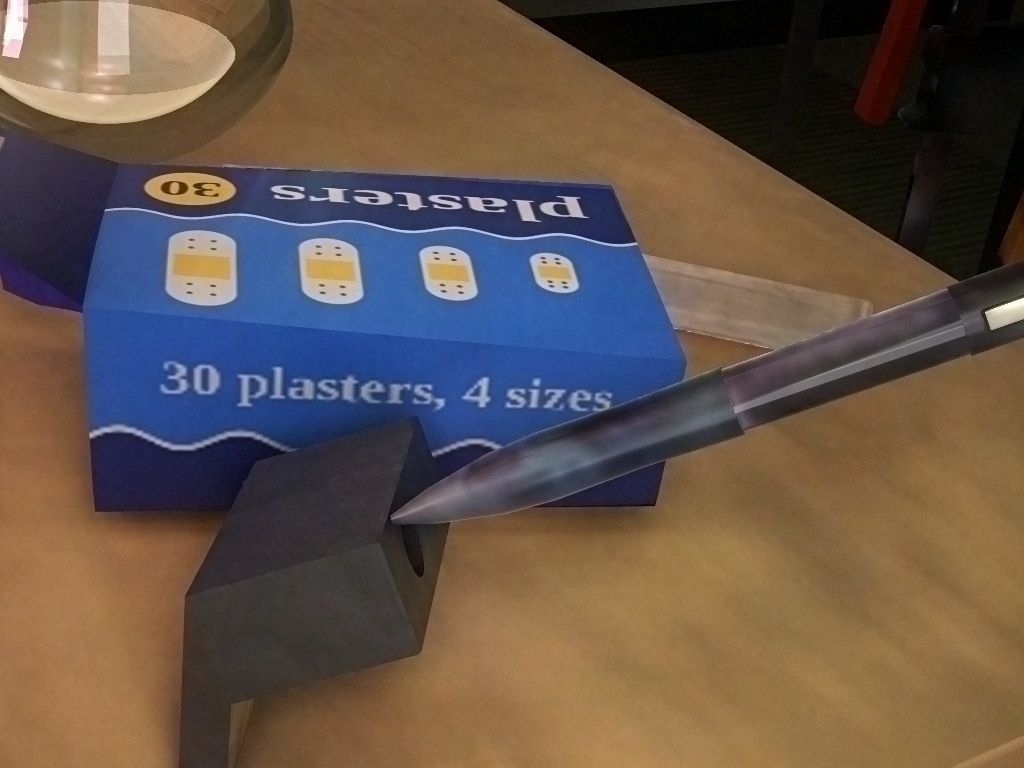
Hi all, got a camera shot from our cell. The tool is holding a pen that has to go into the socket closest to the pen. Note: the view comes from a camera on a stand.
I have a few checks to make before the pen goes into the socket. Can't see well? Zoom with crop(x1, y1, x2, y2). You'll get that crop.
crop(260, 360, 580, 680)
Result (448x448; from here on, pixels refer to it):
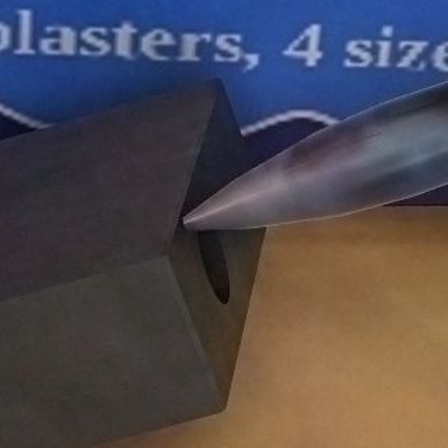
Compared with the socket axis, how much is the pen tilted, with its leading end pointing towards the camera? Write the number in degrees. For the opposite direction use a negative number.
-1
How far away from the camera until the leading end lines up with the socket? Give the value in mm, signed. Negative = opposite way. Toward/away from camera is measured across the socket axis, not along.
10
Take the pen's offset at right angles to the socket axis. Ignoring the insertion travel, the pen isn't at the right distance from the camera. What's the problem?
It's too close to the camera.
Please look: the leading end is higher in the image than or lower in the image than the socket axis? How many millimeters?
4 mm higher
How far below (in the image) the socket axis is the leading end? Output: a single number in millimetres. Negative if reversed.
-4
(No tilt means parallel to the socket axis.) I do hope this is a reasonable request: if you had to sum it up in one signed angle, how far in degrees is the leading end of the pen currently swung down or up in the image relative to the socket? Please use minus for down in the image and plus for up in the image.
-4°
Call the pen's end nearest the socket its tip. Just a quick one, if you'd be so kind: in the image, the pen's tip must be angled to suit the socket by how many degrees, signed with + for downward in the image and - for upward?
-4°
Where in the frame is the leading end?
x=185, y=223
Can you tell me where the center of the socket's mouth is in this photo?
x=213, y=258
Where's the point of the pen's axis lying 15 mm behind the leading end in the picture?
x=323, y=175
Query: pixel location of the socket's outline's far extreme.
x=224, y=255
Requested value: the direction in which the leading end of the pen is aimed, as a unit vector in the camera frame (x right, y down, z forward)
[-0.93, 0.33, 0.18]
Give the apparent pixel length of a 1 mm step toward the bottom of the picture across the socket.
9.6
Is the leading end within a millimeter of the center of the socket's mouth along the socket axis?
yes
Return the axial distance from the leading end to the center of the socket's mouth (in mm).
1
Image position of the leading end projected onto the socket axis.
x=218, y=257
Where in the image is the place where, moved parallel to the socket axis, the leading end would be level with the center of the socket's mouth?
x=180, y=225
